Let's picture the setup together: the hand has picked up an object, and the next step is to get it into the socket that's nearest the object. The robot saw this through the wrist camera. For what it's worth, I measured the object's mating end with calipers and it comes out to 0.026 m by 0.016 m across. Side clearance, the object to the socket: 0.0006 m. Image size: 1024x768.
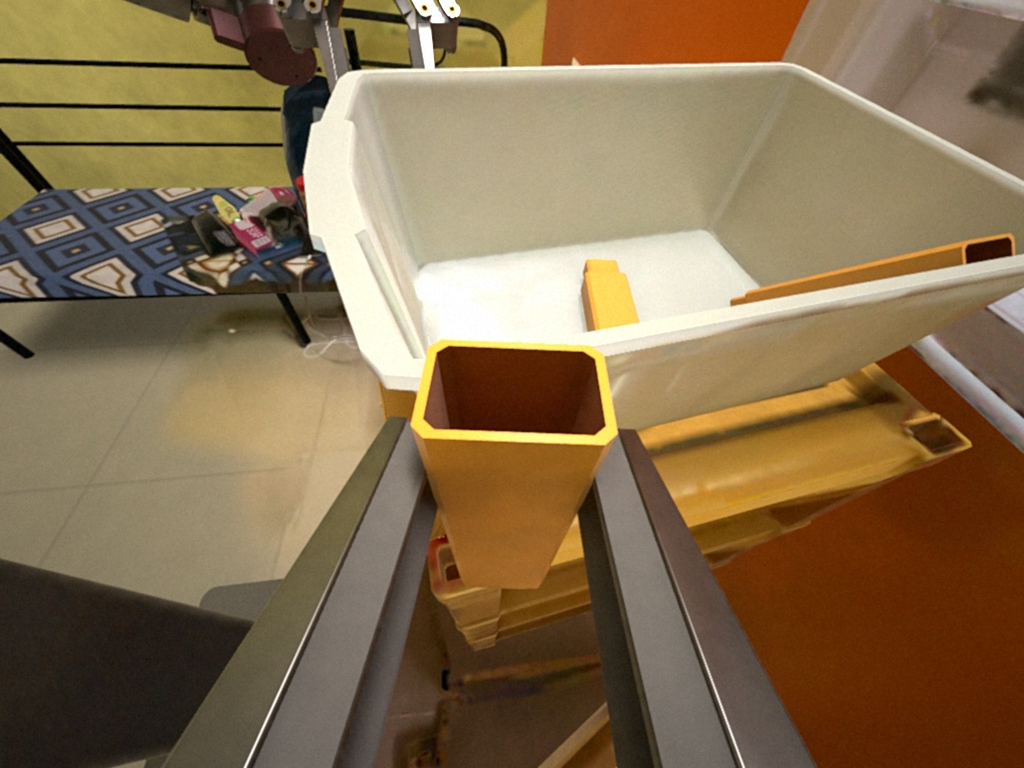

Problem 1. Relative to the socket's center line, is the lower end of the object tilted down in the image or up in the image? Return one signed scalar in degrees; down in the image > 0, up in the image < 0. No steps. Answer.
0
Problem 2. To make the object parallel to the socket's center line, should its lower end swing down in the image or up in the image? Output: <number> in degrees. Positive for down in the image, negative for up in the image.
0
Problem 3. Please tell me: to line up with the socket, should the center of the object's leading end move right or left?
Left
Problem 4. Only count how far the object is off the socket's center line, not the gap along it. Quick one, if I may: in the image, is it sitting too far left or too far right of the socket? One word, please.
right
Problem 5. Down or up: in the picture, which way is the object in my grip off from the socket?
down
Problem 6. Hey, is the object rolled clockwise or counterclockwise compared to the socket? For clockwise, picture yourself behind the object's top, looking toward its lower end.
Clockwise
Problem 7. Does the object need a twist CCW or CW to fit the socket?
It needs a 16° twist CCW.
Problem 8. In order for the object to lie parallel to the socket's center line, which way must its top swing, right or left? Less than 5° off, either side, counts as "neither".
neither
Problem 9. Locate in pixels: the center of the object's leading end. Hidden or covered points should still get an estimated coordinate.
(501,569)
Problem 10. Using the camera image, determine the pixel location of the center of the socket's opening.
(466,556)
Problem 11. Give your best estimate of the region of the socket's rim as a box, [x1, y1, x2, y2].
[435, 532, 497, 583]
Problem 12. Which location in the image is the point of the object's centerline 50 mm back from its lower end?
(504,538)
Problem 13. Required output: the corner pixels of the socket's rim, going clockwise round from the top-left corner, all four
(435,545), (489,532), (497,568), (440,583)
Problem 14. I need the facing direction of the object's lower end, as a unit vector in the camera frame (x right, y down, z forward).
[-0.04, 0.62, 0.78]
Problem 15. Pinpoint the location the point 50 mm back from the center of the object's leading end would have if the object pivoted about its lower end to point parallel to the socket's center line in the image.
(505,538)
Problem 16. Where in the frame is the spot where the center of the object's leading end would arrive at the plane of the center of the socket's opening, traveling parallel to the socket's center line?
(501,570)
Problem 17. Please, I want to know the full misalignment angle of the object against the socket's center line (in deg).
1°
